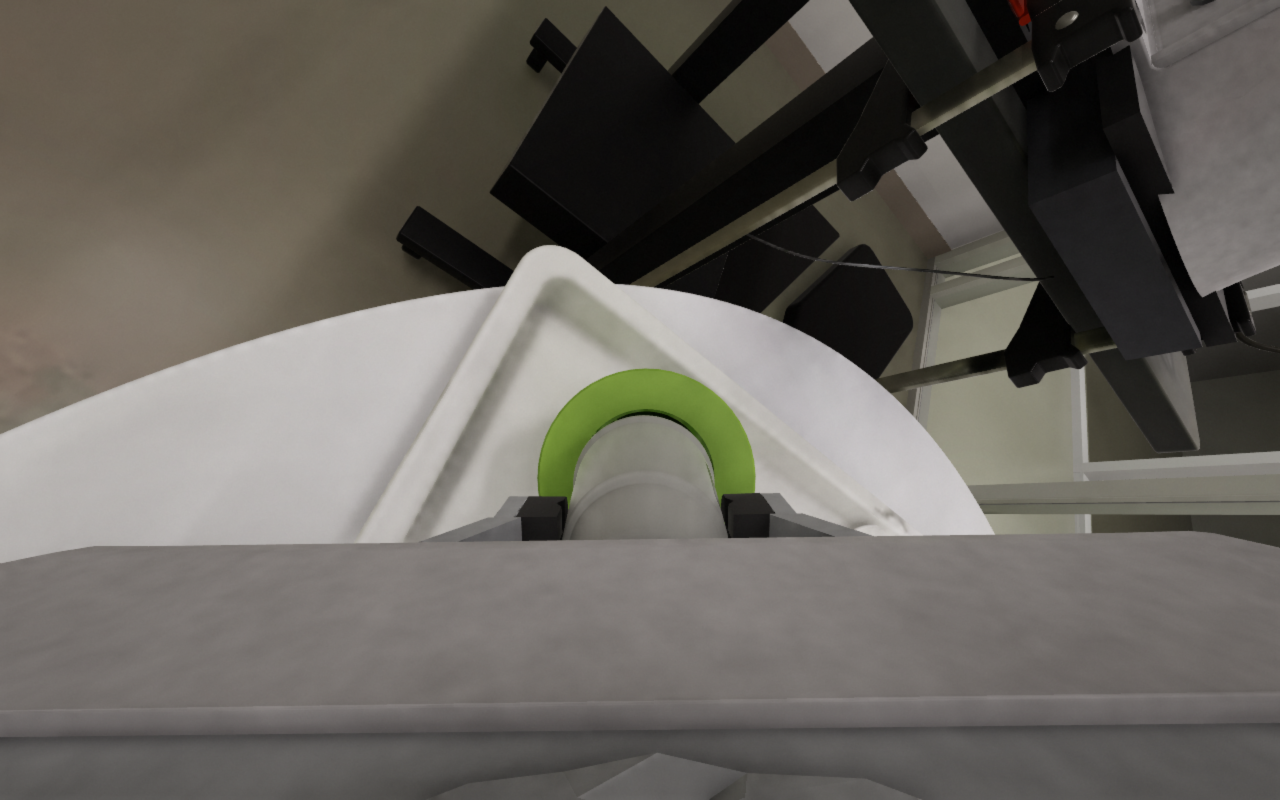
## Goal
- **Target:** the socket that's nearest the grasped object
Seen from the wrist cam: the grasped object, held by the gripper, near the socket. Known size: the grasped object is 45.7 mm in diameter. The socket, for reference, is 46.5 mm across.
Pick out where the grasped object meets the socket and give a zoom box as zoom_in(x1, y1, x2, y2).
zoom_in(500, 350, 780, 630)
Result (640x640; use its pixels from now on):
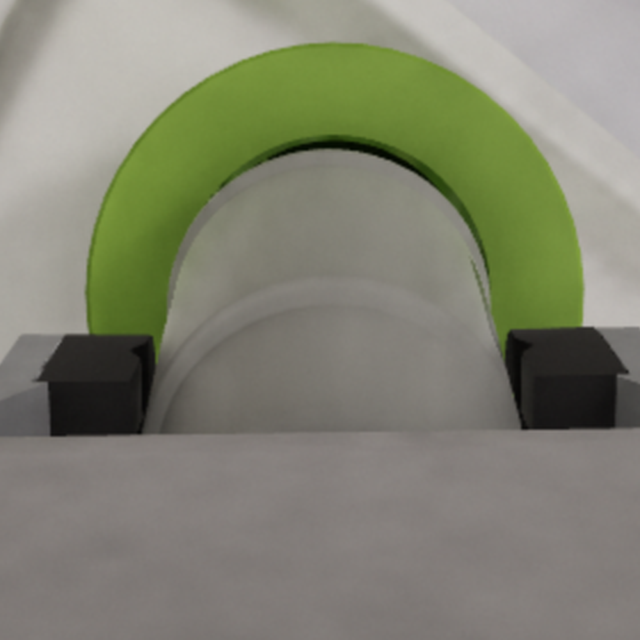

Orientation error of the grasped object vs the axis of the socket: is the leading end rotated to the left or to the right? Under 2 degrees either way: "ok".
ok

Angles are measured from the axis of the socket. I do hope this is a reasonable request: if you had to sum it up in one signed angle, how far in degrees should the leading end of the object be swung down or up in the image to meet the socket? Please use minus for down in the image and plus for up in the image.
-12°

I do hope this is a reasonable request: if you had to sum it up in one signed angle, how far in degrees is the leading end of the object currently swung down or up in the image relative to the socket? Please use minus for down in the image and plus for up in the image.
+12°

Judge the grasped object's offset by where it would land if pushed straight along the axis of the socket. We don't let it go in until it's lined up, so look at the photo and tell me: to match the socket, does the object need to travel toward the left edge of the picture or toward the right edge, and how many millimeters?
Toward the right edge, 0.8 mm

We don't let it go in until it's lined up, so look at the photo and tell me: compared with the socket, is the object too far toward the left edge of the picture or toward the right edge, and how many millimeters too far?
Toward the left edge, 0.8 mm

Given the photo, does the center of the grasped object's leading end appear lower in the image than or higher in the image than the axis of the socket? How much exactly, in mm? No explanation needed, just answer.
1.3 mm lower

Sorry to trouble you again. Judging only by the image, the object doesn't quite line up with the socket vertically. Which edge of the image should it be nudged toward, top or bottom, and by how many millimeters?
Top, 1.3 mm

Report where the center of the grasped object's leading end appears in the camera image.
(328, 304)

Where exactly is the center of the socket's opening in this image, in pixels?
(334, 290)

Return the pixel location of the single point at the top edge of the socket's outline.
(334, 134)

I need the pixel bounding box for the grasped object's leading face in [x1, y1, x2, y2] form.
[169, 148, 487, 454]

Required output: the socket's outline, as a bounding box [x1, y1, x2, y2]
[178, 135, 490, 448]

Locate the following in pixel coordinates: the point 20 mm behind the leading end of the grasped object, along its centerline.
(329, 355)

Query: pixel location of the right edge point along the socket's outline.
(490, 290)

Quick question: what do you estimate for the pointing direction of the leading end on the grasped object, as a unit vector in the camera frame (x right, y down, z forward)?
[0.00, -0.16, 0.99]

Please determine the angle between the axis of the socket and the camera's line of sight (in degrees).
5

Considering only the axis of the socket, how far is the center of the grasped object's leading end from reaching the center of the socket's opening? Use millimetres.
Can't tell exactly when looking along the axis: about 0 to 15 mm. A look from the side would settle it.

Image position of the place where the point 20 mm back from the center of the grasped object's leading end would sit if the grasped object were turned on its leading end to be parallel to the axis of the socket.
(328, 321)

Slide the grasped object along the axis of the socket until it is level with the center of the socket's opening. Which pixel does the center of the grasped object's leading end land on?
(328, 299)
